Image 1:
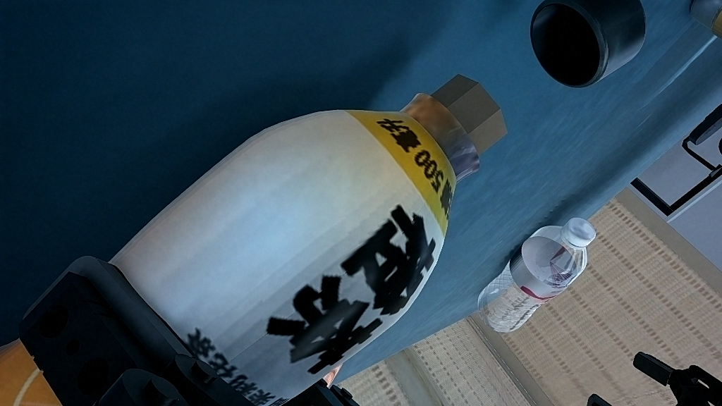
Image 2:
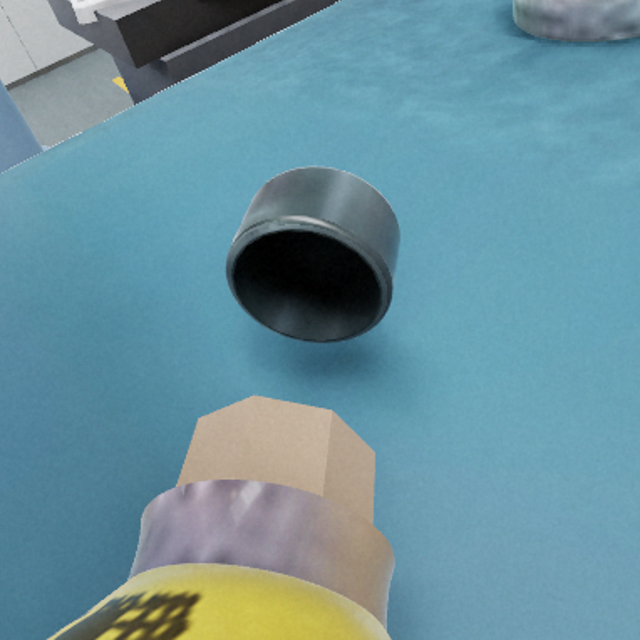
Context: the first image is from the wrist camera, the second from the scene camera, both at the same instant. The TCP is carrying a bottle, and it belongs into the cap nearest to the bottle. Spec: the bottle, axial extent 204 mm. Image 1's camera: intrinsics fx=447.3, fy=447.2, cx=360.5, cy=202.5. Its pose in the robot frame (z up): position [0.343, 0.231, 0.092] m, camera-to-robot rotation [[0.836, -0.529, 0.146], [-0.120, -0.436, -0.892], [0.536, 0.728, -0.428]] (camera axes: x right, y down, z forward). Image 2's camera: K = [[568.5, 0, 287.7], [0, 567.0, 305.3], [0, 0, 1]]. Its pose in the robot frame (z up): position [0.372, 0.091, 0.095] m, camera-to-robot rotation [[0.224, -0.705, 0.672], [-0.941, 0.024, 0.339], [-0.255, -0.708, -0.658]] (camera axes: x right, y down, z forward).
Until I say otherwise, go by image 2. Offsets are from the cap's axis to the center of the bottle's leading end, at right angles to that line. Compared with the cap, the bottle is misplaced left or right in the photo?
Right
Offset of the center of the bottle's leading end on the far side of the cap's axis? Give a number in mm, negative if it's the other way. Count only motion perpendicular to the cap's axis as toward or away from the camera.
-2.0
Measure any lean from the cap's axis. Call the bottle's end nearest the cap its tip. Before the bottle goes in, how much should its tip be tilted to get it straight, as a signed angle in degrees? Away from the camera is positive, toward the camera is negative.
-6°
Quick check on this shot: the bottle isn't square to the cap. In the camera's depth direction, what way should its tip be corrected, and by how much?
Toward the camera, 6°
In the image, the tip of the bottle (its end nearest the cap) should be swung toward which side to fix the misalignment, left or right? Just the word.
right
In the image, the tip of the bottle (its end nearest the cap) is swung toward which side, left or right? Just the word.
left
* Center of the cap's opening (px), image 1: (563, 46)
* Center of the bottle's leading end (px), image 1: (478, 108)
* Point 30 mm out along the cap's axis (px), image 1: (486, 94)
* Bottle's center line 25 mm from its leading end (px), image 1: (414, 158)
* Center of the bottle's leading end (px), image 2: (282, 455)
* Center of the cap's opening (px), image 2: (305, 290)
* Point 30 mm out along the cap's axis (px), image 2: (261, 438)
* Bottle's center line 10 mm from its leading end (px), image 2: (269, 527)
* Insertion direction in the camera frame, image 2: [0.23, -0.70, 0.67]
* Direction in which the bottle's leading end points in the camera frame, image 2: [0.14, -0.65, 0.74]
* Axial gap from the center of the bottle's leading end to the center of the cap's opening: 32.7 mm
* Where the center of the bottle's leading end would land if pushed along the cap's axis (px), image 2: (326, 287)
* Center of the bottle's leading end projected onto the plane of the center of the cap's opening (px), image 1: (560, 56)
